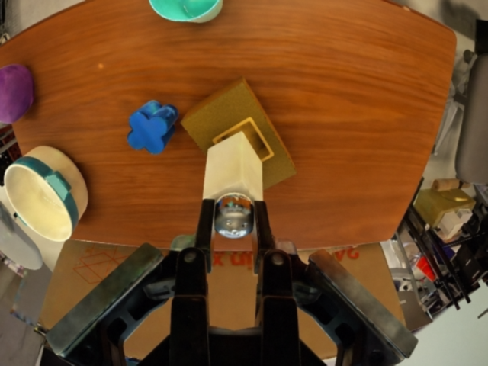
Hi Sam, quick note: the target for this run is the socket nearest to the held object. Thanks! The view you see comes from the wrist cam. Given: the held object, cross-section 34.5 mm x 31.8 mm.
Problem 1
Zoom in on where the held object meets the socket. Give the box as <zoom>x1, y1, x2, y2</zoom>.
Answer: <zoom>150, 60, 350, 260</zoom>
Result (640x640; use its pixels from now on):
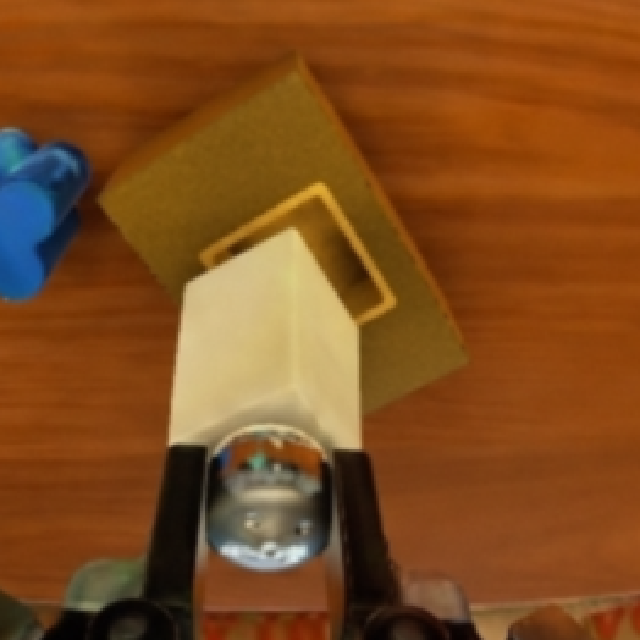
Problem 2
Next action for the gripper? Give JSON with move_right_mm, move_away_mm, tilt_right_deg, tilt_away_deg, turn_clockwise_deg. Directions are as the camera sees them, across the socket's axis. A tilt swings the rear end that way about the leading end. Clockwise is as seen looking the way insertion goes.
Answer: {"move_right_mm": 7.0, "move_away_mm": -1.9, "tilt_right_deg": 0, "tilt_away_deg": -4, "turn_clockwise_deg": -2}
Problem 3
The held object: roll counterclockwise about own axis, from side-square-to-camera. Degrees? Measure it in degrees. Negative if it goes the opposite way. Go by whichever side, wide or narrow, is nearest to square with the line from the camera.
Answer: 32
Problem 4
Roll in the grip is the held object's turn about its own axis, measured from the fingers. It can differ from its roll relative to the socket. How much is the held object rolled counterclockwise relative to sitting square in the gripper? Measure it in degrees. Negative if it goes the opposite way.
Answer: 34
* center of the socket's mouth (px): (299, 279)
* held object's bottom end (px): (273, 306)
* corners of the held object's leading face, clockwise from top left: (182, 282), (294, 223), (360, 329), (255, 379)
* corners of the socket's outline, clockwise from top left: (209, 257), (318, 193), (386, 301), (282, 357)
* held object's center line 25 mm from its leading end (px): (271, 363)
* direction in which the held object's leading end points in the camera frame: [-0.02, -0.61, 0.79]
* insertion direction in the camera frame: [-0.02, -0.56, 0.83]
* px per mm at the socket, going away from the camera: 3.4
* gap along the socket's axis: 12 mm
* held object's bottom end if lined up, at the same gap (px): (300, 299)
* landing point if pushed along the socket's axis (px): (273, 286)
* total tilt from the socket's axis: 4°
